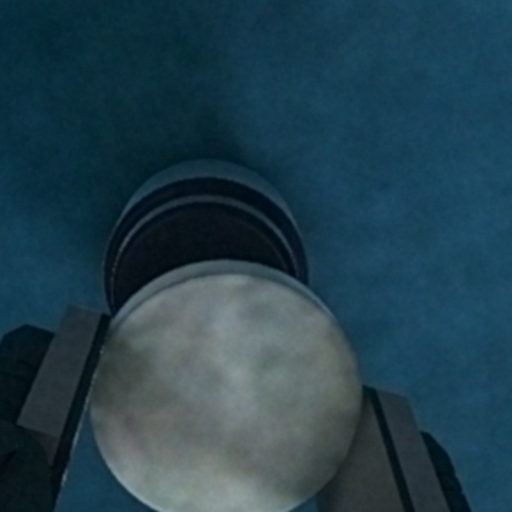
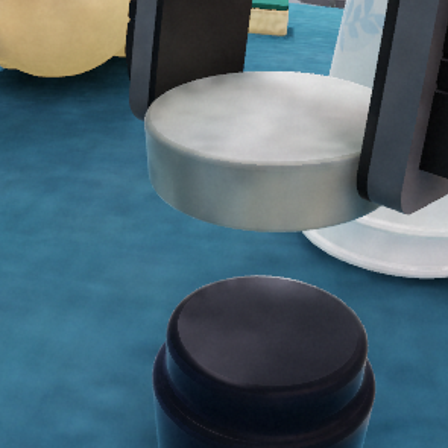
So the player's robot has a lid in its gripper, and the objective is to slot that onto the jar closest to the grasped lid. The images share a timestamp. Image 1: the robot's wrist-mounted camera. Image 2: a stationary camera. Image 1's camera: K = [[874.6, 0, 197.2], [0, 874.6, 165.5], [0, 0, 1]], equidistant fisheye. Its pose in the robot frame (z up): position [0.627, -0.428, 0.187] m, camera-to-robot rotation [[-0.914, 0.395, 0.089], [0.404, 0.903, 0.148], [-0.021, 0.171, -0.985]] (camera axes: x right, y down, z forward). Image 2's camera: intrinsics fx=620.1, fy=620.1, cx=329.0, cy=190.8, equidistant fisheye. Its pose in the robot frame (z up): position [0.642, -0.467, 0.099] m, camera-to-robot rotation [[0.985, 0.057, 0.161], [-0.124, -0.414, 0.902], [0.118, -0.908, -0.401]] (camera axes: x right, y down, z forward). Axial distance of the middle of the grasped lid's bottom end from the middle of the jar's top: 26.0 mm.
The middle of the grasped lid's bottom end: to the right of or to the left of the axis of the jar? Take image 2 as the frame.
Left
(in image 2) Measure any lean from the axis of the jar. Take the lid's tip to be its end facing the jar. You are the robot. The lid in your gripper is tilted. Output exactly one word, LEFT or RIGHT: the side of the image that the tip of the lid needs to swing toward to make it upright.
LEFT
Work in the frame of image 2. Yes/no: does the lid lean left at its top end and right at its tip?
yes
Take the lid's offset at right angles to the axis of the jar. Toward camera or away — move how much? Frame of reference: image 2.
6.5 mm toward the camera.
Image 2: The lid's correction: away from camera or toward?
Toward the camera.
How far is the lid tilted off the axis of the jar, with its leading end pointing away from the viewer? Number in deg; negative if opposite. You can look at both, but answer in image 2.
4
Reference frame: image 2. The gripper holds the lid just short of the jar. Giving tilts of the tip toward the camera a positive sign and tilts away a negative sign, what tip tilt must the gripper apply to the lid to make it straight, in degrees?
+4°
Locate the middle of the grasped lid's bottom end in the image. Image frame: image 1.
x=223, y=384
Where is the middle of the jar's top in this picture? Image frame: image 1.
x=205, y=297
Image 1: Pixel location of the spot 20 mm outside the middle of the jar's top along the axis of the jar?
x=203, y=336
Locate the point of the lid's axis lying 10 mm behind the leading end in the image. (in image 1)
x=227, y=407
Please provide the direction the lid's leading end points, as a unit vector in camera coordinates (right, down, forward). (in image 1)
[-0.02, -0.09, 1.00]
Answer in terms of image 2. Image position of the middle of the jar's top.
x=268, y=325
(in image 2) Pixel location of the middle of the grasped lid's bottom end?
x=274, y=168
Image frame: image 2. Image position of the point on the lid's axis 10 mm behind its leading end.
x=275, y=109
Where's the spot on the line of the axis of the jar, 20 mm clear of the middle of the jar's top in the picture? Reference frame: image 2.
x=277, y=221
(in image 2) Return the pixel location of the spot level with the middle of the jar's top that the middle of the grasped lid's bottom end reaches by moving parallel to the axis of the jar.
x=263, y=303
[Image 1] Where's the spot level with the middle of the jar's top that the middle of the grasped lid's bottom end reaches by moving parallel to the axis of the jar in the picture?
x=222, y=326
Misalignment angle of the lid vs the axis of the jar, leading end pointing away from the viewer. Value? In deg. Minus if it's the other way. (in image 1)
5
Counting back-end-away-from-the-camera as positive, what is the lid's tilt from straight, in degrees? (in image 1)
-5 degrees
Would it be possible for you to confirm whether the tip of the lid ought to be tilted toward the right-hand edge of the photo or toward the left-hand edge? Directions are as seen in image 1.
It ought to be tilted toward the right-hand edge.
